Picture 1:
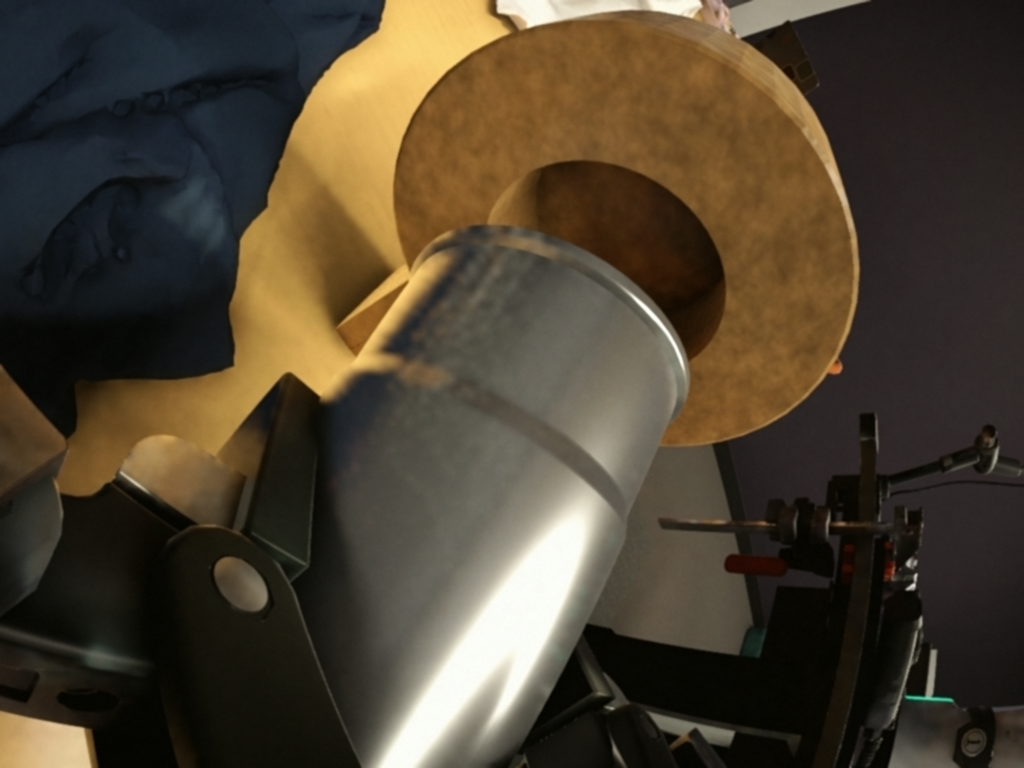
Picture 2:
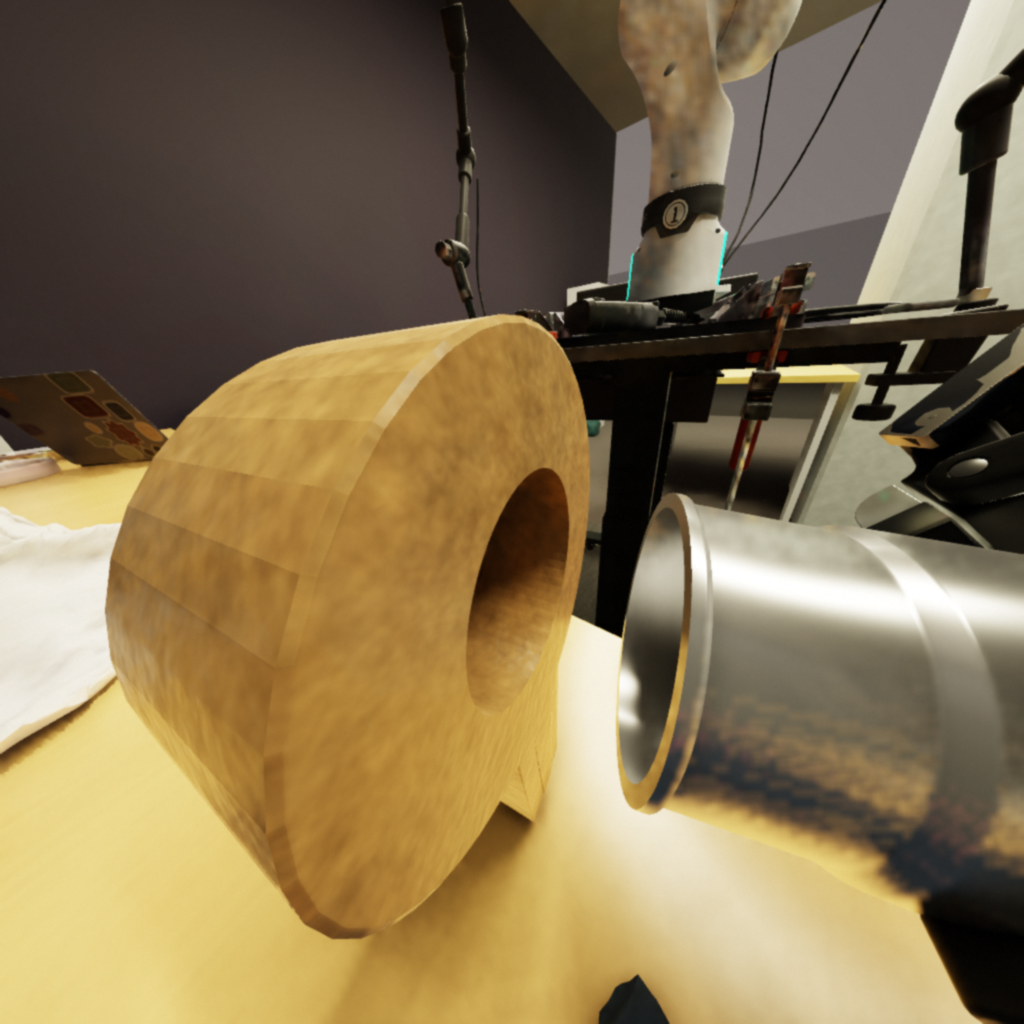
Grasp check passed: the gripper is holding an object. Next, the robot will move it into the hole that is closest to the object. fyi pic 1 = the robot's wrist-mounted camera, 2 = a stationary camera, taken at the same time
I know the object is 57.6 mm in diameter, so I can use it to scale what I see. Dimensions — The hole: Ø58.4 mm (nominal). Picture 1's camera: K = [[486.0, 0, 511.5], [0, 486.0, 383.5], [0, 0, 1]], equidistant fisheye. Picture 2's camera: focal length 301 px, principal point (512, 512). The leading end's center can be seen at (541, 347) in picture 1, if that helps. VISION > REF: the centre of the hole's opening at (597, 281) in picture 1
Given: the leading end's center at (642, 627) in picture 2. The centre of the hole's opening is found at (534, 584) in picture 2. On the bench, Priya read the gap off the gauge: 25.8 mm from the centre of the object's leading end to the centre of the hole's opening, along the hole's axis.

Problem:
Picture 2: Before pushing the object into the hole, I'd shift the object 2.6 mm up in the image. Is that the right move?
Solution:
Not yet. Tilt the object's rear end 10° towards the camera, pivoting on its leading end. Then make that move, and guide it straight in.
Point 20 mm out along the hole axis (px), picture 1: (564, 335)
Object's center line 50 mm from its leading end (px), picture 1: (405, 586)
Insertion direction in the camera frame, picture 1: [0.45, -0.68, 0.58]
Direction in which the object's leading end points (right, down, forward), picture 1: [0.45, -0.78, 0.44]
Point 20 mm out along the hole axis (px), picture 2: (616, 607)
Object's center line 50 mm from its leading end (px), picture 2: (963, 713)
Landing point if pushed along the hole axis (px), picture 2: (530, 595)
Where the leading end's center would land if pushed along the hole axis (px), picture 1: (587, 275)

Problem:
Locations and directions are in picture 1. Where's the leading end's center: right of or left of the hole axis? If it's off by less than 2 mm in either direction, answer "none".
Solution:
Left
